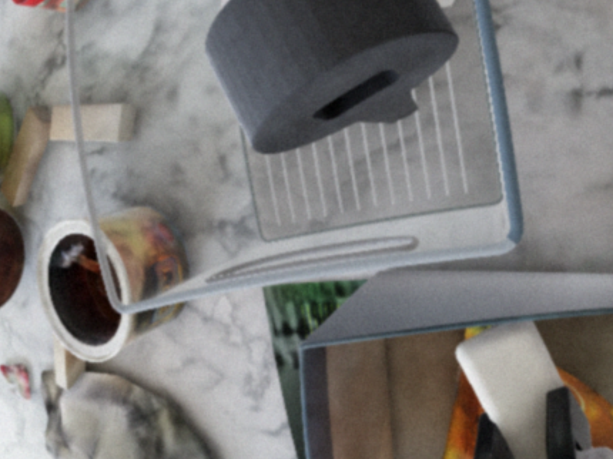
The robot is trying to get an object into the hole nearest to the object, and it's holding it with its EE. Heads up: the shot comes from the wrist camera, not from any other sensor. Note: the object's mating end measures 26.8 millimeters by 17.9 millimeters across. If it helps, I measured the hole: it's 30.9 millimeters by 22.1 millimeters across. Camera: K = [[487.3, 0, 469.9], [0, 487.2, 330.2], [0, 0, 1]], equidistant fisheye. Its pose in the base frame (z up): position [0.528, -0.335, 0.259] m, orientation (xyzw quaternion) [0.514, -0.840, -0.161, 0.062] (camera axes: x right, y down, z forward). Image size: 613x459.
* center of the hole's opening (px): (357, 95)
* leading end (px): (489, 330)
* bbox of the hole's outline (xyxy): [308, 66, 402, 121]
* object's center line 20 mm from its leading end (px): (515, 382)
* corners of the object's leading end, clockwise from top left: (452, 344), (515, 310), (528, 315), (459, 352)
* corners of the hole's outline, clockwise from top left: (308, 116), (388, 66), (402, 78), (330, 121)
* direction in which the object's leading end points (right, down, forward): [-0.45, -0.87, -0.20]
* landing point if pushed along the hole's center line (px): (353, 80)
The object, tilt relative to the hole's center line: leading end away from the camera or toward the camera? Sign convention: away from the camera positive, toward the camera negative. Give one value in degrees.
4
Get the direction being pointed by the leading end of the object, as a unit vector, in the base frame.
[1.00, -0.01, -0.07]
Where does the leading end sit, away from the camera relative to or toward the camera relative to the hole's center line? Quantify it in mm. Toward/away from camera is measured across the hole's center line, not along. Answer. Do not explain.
19 mm toward
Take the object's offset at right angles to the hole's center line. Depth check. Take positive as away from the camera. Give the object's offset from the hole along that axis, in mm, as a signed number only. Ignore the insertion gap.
-19
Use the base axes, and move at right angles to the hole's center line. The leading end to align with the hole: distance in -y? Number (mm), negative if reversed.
-5
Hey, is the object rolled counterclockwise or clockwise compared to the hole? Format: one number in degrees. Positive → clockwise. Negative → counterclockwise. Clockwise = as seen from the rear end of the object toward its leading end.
17
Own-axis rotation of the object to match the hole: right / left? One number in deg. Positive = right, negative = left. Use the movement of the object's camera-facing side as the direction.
-17
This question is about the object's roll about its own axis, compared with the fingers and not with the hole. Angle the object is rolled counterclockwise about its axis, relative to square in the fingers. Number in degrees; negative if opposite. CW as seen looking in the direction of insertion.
-28
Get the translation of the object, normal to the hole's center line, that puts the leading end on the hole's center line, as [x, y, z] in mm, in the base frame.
[0.0, 4.6, -18.2]
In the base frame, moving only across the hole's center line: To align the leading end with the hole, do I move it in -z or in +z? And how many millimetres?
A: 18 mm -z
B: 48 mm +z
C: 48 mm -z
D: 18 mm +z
A
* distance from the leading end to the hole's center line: 19 mm
